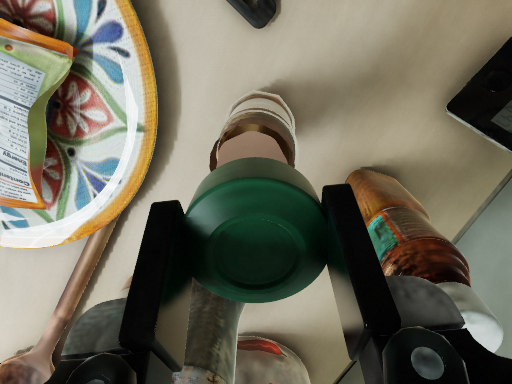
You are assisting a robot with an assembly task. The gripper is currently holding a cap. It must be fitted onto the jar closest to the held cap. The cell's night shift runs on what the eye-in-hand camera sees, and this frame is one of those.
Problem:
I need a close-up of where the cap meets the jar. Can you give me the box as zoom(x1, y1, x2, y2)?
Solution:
zoom(210, 100, 410, 300)
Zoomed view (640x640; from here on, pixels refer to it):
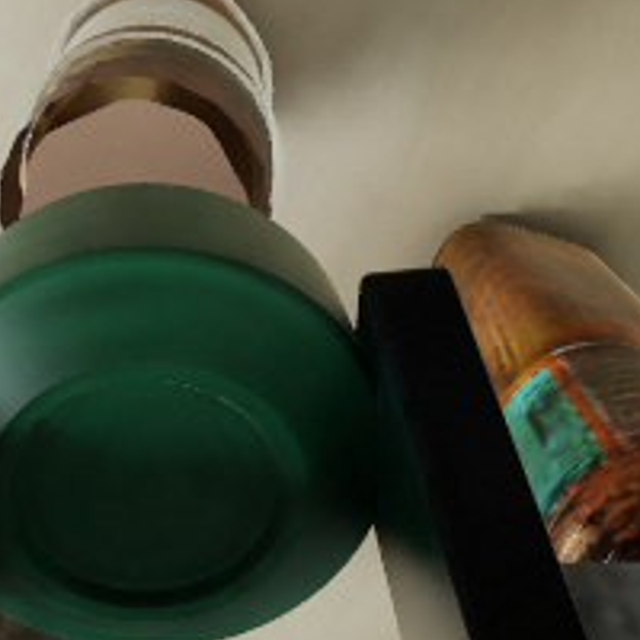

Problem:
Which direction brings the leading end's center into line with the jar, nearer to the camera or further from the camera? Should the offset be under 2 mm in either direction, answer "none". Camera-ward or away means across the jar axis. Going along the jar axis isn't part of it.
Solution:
Nearer

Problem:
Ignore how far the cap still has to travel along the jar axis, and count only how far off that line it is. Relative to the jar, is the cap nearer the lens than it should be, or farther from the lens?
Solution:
Farther

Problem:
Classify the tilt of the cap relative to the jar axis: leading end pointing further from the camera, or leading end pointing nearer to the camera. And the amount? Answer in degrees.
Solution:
Nearer, 4.5 deg

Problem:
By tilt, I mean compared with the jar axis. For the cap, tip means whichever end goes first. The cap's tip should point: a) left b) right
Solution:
b

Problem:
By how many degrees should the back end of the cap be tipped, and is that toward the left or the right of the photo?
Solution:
3.8°, toward the left.

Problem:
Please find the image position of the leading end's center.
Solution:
x=145, y=374

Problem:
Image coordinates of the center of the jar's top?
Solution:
x=130, y=214

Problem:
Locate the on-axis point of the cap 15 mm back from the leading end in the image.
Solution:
x=145, y=468

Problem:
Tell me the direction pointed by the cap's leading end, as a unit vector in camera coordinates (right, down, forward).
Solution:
[0.00, -0.46, 0.89]

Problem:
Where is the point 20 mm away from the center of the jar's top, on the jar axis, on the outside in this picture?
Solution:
x=119, y=269

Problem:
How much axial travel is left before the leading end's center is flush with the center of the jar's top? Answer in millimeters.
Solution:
35.7 mm

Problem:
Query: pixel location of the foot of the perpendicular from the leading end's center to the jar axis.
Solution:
x=107, y=328

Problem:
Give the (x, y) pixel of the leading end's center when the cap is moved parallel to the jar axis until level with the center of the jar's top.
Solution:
x=159, y=250

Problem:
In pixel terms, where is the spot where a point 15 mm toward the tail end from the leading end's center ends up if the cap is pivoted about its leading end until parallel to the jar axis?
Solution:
x=136, y=455

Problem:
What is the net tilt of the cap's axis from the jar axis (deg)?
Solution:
5.9 deg
